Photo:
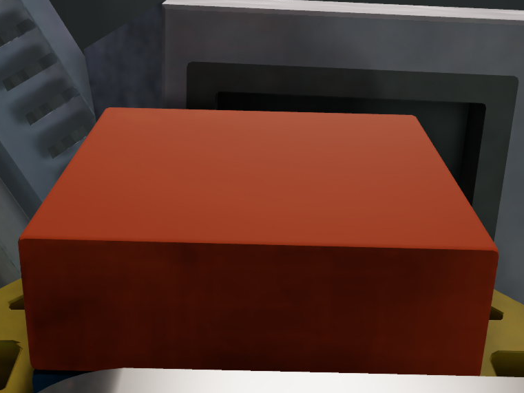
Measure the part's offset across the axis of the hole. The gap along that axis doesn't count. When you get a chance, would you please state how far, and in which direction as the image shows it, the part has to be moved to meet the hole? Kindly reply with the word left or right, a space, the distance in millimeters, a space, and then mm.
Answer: right 17.7 mm

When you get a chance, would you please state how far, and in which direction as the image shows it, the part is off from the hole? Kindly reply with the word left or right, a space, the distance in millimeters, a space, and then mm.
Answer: left 17.7 mm

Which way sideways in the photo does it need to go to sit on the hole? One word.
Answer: right

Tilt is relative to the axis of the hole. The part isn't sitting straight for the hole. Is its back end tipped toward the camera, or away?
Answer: Away

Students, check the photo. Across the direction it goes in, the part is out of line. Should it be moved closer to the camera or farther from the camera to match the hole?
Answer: Farther

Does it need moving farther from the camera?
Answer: Yes.

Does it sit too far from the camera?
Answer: No.
